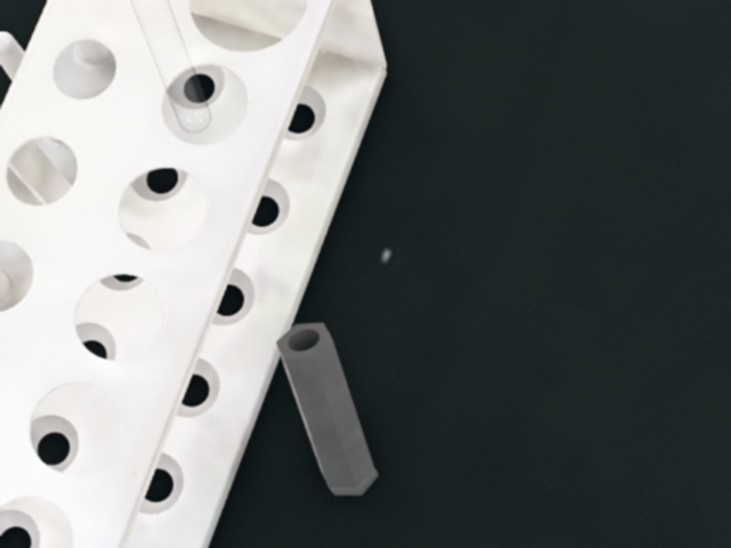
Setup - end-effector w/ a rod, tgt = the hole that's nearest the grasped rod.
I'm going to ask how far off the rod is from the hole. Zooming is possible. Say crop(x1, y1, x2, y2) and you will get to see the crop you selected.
crop(60, 50, 480, 470)
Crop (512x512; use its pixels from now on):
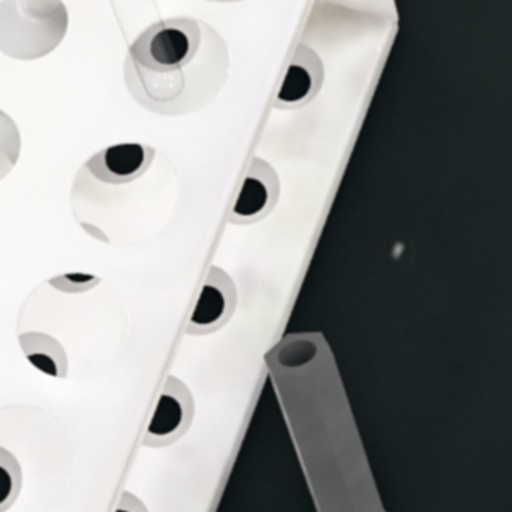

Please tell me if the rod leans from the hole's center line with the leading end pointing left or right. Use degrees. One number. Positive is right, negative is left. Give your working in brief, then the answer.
Leading end at [168, 94]
10 mm back along its center line: [152, 53]
If it were straight, that would be at [153, 50]
The difference has a component of 1.2 px left
At about 5.31 px/mm, that's 1.2 / 5.31 = 0.2 mm
Its tail end leans asin(0.2 / 10) = 1° that way, so its leading end points right
=> 1

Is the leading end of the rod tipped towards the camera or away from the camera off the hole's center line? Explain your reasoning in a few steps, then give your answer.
Leading end at [168, 94]
10 mm back along its center line: [152, 53]
If it were straight, that would be at [153, 50]
The difference has a component of 2.6 px towards the camera
At about 2.57 px/mm, that's 2.6 / 2.57 = 1.0 mm
Its tail end leans asin(1.0 / 10) = 6° that way, so its leading end points away from the camera
=> away

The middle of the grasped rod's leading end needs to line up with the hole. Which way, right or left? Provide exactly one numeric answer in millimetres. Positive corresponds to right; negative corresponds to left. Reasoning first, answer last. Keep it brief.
Leading end at [168, 94], hole at [297, 353]
Gap along the axis ≈ 70.5 mm
Pushed straight in, it lands at [264, 366]
Its miss has a component of 35.0 px left
Scale that way ≈ 4.72 px/mm
Offset = 35.0 / 4.72 = 7.4 mm
=> 7.4

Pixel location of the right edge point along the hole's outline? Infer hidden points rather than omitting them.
[316, 346]

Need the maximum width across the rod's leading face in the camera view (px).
36

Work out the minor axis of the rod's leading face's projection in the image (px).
21

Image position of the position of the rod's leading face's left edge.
[151, 100]

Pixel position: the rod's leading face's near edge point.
[171, 104]

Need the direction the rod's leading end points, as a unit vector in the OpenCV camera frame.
[0.23, 0.70, 0.67]
